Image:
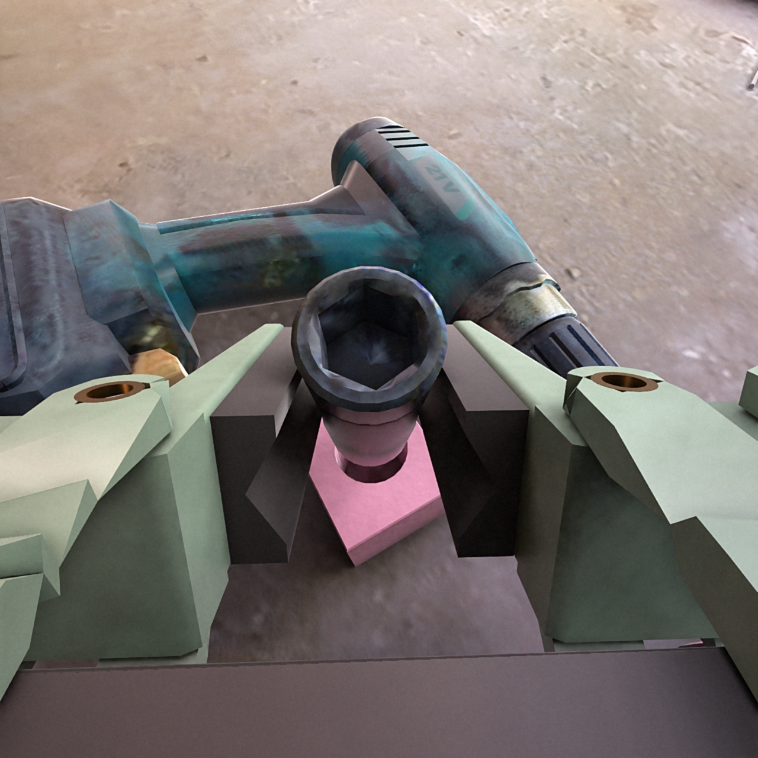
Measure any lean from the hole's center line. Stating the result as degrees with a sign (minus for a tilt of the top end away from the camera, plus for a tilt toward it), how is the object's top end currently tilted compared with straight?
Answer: +13°

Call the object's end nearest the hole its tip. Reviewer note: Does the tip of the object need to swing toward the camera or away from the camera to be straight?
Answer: The tip needs to swing 13° toward the camera.

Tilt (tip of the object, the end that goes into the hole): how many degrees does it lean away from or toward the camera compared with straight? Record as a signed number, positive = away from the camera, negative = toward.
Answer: 13°
